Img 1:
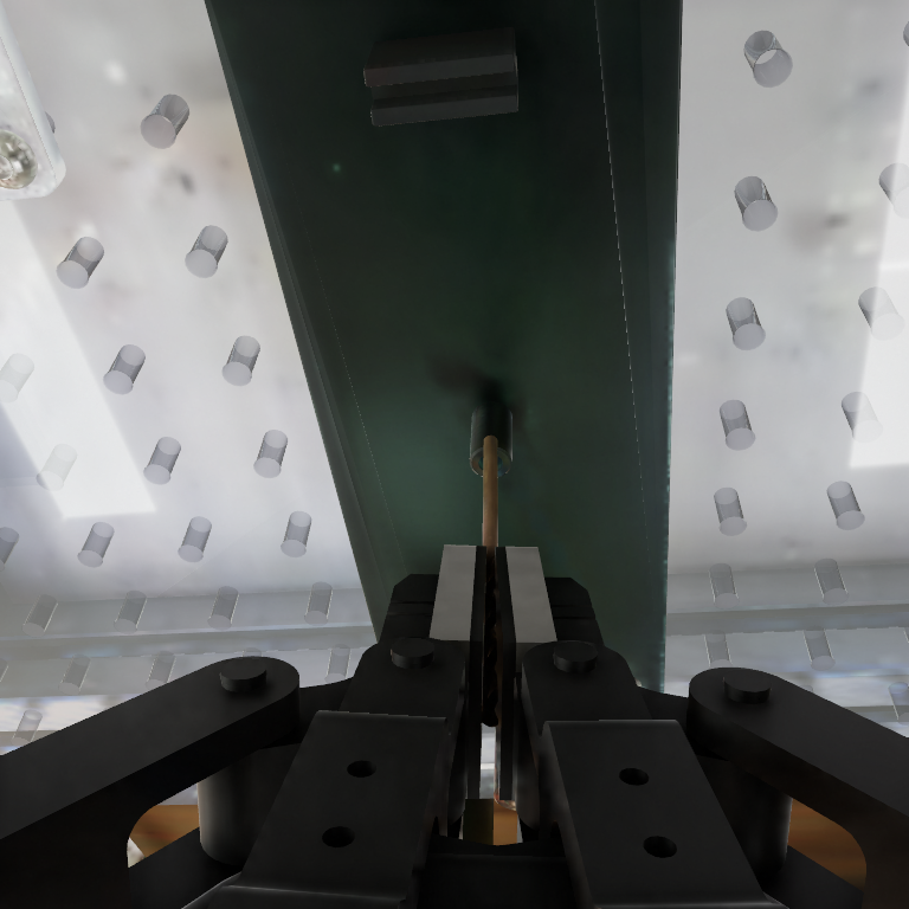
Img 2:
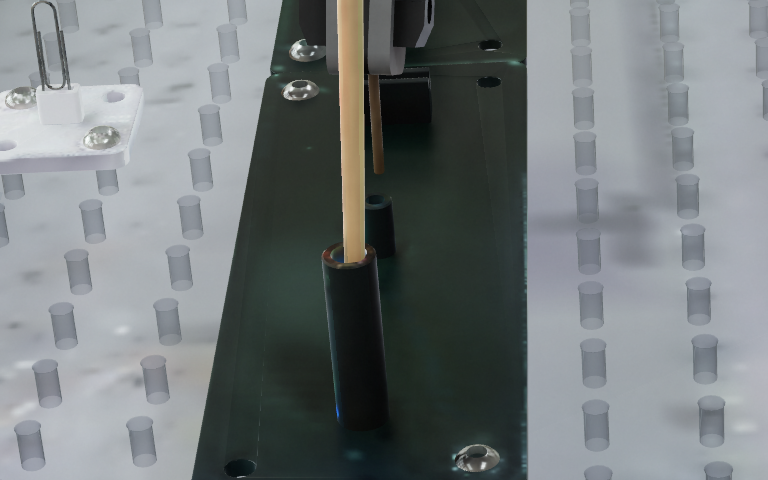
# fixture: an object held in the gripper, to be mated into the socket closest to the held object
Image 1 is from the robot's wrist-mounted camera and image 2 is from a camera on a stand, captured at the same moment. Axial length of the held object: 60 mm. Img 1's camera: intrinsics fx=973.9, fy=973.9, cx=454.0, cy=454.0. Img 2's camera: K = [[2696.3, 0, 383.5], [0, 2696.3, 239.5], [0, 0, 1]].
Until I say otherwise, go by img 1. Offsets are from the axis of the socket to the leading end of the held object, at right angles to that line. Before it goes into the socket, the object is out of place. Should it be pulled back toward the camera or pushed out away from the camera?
Pushed out
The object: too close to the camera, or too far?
Too close
